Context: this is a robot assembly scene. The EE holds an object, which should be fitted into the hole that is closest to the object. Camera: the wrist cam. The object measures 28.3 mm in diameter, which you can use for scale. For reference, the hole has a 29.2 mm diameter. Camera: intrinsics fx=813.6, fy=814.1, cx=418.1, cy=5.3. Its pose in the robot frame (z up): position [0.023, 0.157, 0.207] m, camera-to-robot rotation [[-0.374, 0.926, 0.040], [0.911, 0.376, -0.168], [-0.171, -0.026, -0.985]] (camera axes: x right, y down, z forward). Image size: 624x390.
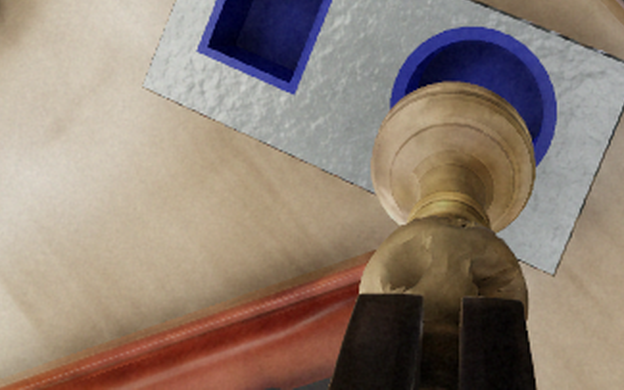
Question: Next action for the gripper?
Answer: Tilt the object's rear end 6° left and 17° up in the image, pivoting on its leading end. Move the object 1 mm right and 5 mm up in the image. Then push it straight in.

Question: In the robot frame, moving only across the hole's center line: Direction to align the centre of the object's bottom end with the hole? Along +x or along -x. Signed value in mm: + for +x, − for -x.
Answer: -5

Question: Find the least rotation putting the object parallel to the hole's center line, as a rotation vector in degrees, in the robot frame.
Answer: [12, -14, 0]

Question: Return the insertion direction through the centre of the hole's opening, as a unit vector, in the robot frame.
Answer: [0.00, 0.00, -1.00]

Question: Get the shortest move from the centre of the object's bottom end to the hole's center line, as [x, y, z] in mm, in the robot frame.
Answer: [-5.3, -1.4, 0.0]

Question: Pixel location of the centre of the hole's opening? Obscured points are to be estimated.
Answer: (472, 110)

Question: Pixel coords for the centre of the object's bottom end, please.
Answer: (453, 154)

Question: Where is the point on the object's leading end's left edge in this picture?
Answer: (374, 155)

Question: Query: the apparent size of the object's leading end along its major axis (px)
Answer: 159

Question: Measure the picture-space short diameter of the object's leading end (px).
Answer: 144

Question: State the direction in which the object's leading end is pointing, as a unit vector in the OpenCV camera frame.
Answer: [0.06, -0.27, 0.96]

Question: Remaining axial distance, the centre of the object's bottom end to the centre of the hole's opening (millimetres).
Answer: Unclear from nearly end-on: roughly 12 to 30 mm. A side view would help.

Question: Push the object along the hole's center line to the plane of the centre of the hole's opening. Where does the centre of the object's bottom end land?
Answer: (468, 136)

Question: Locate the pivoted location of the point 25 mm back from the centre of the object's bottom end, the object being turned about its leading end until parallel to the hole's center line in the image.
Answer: (432, 179)
